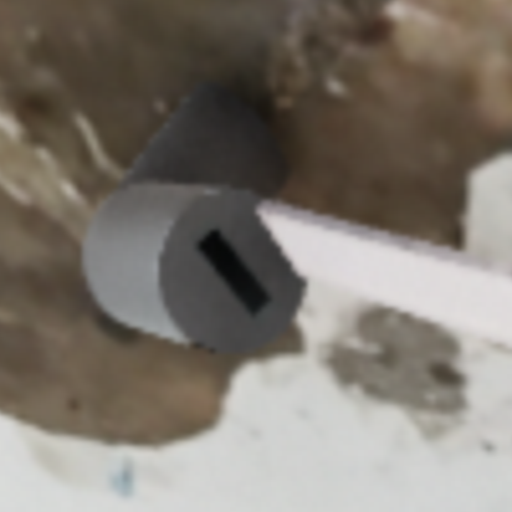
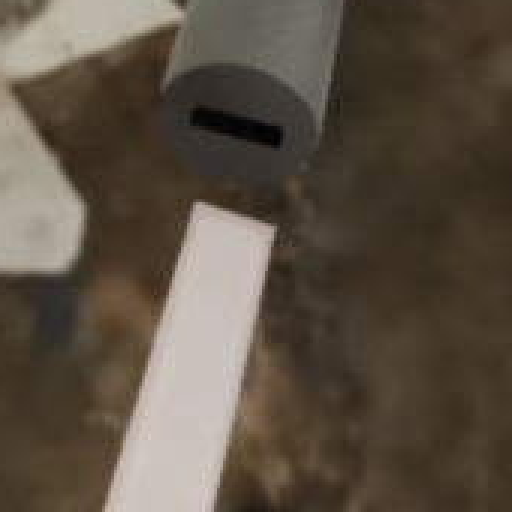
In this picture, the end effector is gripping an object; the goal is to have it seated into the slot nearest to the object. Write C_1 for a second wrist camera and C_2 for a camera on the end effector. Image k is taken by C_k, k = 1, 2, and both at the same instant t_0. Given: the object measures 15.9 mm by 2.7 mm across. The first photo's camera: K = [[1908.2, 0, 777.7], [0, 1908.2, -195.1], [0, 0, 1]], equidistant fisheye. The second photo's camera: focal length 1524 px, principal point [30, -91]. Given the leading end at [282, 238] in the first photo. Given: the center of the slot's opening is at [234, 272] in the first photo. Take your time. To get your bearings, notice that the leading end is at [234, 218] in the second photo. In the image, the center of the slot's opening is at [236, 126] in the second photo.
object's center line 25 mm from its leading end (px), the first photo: [333, 253]
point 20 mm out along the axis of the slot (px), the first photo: [273, 279]
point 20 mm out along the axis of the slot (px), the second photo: [218, 197]
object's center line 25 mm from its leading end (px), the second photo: [209, 311]
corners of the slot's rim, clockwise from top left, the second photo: [192, 104], [284, 129], [279, 148], [188, 124]
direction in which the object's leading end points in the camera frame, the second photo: [0.28, -0.50, 0.82]
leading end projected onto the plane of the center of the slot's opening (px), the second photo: [248, 158]
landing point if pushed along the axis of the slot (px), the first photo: [249, 233]

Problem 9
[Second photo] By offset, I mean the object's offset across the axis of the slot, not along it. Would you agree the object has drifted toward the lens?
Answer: No

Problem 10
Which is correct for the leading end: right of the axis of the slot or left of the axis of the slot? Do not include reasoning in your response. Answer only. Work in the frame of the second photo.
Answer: right

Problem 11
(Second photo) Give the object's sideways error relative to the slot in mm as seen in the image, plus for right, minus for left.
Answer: +4 mm

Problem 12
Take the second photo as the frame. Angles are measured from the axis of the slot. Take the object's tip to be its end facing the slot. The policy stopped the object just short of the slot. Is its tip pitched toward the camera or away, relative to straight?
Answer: Its tip is pitched away from the camera.

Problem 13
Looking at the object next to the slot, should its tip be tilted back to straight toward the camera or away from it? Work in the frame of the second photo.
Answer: Its tip should be tilted back toward the camera.

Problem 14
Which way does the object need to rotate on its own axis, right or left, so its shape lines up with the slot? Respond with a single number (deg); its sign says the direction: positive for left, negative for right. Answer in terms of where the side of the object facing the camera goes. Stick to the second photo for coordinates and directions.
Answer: 3.7

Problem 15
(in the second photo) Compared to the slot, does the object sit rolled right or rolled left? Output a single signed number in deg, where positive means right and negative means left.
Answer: 3.7

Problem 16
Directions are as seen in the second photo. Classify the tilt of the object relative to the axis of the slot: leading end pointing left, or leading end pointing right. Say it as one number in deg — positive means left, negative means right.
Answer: -1.1

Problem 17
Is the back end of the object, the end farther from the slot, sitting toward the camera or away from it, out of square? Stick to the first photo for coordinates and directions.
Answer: Toward the camera

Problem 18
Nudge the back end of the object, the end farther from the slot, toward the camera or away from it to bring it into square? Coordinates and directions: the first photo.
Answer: Away from it
